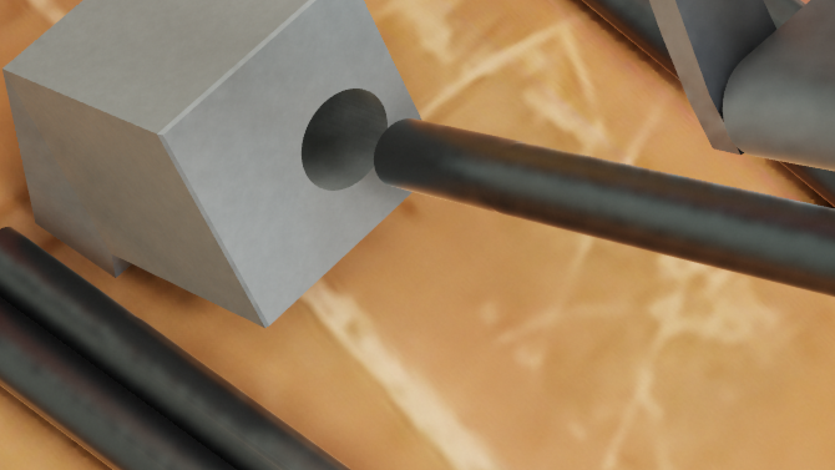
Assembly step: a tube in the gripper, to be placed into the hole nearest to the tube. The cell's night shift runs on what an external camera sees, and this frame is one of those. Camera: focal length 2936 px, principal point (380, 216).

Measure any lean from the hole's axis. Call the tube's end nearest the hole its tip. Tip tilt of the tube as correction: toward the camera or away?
As correction, the tip should be tilted 7° toward the camera.
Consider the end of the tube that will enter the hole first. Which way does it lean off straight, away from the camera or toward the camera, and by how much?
Away from the camera, 7°
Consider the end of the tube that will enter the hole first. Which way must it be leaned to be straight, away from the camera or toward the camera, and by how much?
Toward the camera, 7°
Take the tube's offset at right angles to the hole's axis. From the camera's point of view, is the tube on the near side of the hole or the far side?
The far side.
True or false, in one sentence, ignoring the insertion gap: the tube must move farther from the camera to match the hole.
False, it must not move farther from the camera.
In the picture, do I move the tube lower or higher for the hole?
Move it lower in the picture.
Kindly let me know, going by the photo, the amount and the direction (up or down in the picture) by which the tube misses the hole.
Up, 1.4 mm
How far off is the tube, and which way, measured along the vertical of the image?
1.4 mm toward the top
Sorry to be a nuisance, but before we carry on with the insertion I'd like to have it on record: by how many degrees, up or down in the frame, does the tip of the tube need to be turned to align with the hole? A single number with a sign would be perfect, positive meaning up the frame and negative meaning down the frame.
+5°
